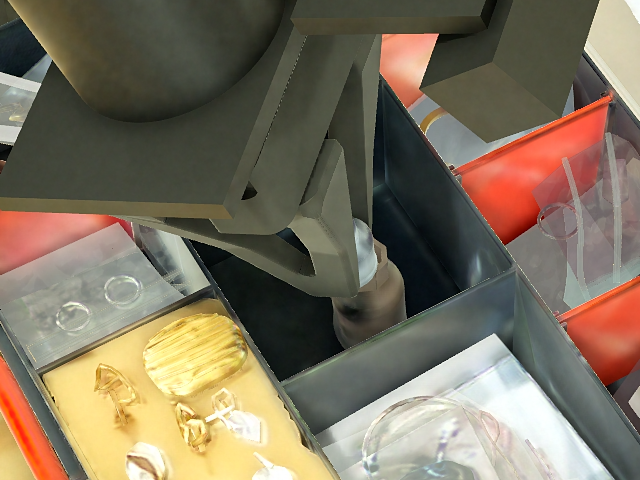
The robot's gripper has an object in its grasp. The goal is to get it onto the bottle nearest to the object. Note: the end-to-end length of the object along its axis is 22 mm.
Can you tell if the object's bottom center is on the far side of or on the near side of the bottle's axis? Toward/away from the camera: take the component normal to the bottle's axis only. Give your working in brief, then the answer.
Bottom at (345, 265), bottle at (364, 256)
Gap along the axis ≈ 2.2 mm
Pushed straight on, it lands at (346, 270)
Its miss has a component of 12.8 px to the near side
Scale that way ≈ 3.1 px/mm
Offset = 12.8 / 3.1 = 4.1 mm
Answer: near side
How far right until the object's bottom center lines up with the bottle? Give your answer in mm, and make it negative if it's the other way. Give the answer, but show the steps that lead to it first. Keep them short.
Bottom at (345, 265), bottle at (364, 256)
Gap along the axis ≈ 2.2 mm
Pushed straight on, it lands at (346, 270)
Its miss has a component of 19.7 px left
Scale that way ≈ 3.71 px/mm
Offset = 19.7 / 3.71 = 5.3 mm
Answer: 5.3
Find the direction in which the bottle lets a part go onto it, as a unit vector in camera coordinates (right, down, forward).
[0.05, 0.55, 0.83]
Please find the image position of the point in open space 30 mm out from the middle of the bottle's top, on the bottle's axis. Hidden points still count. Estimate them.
(361, 192)
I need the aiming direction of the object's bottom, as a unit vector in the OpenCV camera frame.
[0.05, 0.54, 0.84]
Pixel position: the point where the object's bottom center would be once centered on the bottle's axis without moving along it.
(364, 251)
